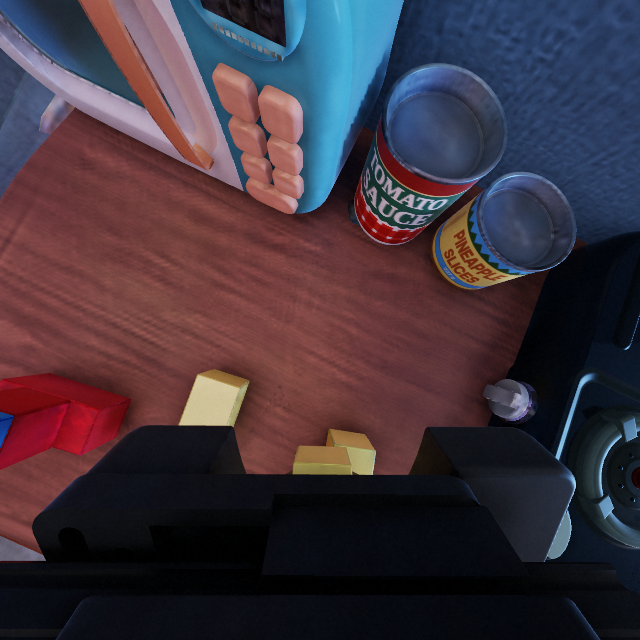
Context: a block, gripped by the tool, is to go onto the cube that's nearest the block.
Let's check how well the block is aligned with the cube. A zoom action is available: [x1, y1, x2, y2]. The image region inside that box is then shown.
[190, 360, 380, 550]
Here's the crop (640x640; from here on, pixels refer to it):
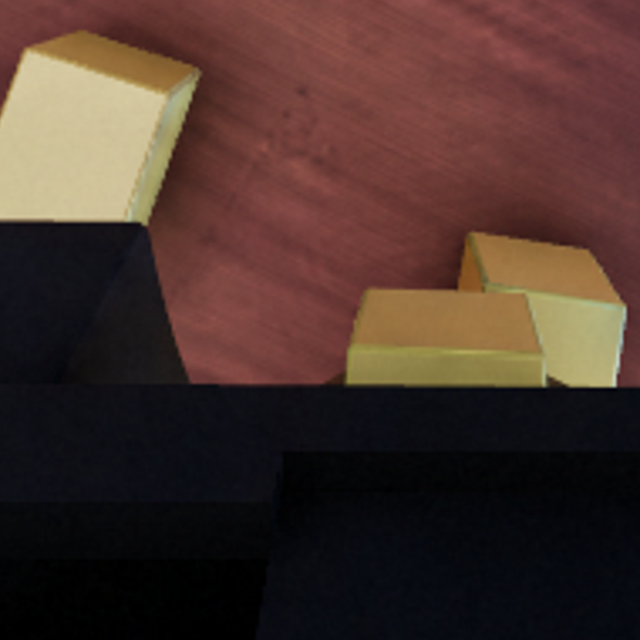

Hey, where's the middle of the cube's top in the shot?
(544, 374)

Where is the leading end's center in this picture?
(442, 375)

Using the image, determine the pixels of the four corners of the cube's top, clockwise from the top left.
(482, 283), (629, 305), (605, 465), (456, 444)

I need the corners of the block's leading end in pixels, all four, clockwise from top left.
(362, 286), (528, 292), (527, 467), (354, 461)

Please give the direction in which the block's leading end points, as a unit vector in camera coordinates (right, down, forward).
[0.00, 0.19, 0.98]

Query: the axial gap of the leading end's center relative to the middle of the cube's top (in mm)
8.3 mm

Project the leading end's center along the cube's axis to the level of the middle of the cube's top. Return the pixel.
(439, 352)

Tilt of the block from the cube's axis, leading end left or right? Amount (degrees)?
right, 2°

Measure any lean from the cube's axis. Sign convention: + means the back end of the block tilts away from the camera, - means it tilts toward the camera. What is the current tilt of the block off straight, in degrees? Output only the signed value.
-7

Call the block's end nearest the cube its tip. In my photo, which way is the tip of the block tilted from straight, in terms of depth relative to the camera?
Away from the camera

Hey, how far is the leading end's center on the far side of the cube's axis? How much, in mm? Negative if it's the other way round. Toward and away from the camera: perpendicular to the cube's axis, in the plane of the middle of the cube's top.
-10.0

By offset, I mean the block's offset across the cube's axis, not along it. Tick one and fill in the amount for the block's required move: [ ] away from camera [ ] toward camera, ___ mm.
Away from camera, 10.0 mm

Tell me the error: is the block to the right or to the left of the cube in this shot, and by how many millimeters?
To the left, 18.1 millimeters

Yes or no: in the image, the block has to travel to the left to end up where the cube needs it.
No

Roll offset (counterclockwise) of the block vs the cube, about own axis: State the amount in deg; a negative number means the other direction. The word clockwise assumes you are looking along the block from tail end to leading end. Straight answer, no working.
8

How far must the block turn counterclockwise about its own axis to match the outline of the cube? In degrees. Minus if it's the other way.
-8
